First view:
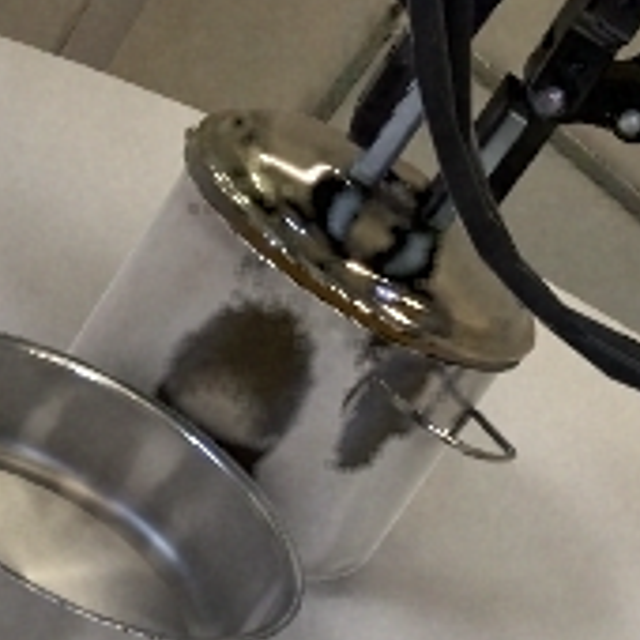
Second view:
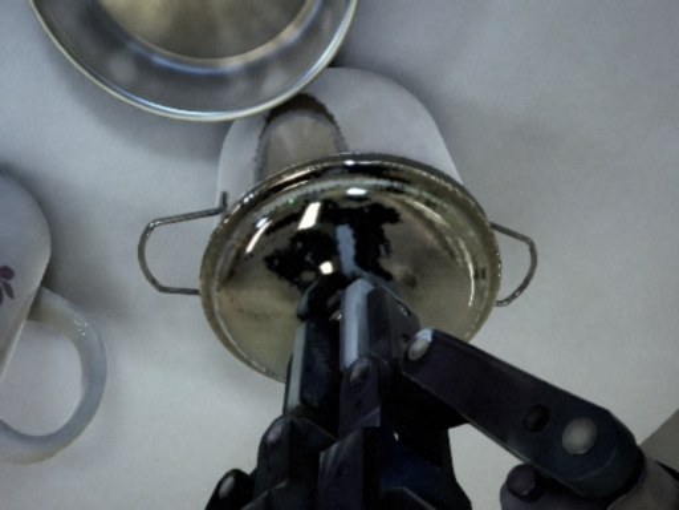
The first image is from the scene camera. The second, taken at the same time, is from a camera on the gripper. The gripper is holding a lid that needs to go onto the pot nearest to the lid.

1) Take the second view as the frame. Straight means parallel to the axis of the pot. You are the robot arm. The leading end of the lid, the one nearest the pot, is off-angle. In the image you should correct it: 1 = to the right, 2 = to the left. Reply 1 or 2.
2
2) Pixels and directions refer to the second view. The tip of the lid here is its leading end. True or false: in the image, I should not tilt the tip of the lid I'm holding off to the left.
False
